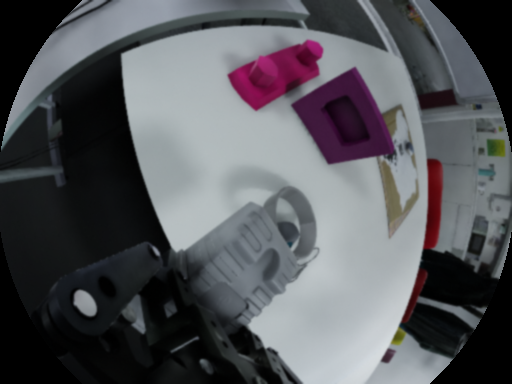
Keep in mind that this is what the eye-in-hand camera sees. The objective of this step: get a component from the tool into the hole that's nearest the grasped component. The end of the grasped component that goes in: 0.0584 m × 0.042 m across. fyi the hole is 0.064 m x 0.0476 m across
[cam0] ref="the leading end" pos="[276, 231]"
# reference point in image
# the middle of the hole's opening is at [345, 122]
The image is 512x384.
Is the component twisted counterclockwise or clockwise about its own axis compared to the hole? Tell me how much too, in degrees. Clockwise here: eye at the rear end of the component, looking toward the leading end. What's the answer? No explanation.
Counterclockwise, 0.8°

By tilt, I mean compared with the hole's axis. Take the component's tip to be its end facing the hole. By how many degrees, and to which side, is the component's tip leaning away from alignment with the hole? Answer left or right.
8.1 degrees, right

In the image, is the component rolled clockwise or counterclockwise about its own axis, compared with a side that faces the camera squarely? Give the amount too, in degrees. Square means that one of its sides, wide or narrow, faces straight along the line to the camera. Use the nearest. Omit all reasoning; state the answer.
Clockwise, 28.7°

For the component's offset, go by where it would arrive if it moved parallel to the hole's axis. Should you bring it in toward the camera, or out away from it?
In toward the camera

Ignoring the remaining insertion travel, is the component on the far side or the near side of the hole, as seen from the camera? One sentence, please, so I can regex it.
It is on the far side.

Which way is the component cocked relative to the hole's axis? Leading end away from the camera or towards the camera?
Towards

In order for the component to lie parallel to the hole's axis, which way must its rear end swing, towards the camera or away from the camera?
Towards

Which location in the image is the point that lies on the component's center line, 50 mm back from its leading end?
[225, 272]

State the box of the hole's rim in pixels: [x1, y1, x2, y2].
[321, 95, 368, 146]

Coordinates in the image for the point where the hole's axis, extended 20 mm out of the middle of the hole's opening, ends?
[339, 129]

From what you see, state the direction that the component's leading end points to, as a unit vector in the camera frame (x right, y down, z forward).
[0.77, -0.58, 0.26]

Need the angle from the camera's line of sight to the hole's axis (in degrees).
32.9°

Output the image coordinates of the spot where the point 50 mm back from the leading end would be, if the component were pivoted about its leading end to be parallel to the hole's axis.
[231, 279]

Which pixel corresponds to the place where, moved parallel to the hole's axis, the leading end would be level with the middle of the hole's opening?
[352, 134]
